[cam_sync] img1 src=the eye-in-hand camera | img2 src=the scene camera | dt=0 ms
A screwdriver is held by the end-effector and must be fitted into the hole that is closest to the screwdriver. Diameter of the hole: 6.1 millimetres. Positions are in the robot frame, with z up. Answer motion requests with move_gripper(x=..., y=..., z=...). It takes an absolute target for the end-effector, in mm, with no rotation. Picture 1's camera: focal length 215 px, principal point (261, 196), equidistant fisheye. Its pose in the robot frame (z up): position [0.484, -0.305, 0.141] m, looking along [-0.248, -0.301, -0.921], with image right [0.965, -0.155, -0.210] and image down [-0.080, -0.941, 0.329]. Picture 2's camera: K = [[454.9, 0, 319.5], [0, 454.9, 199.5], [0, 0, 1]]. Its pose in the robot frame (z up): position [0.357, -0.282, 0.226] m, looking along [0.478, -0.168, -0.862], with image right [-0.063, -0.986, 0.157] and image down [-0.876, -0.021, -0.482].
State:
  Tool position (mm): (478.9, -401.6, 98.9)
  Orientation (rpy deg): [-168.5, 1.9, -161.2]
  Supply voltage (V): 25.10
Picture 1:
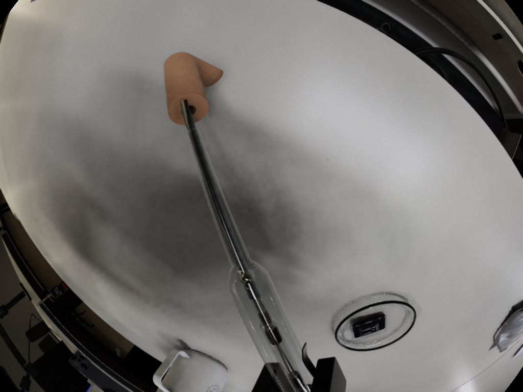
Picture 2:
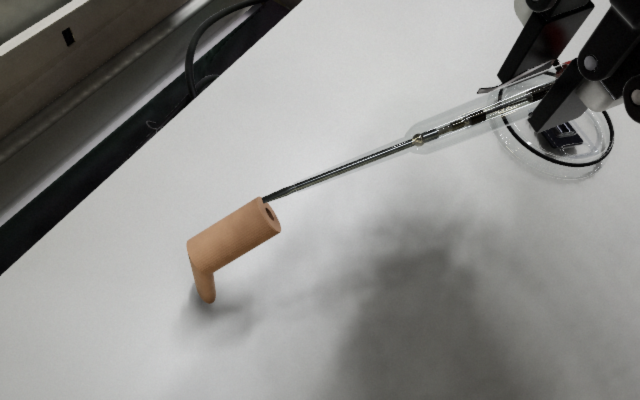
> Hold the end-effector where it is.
move_gripper(x=478.9, y=-401.6, z=98.9)

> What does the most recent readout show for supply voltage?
25.10 V
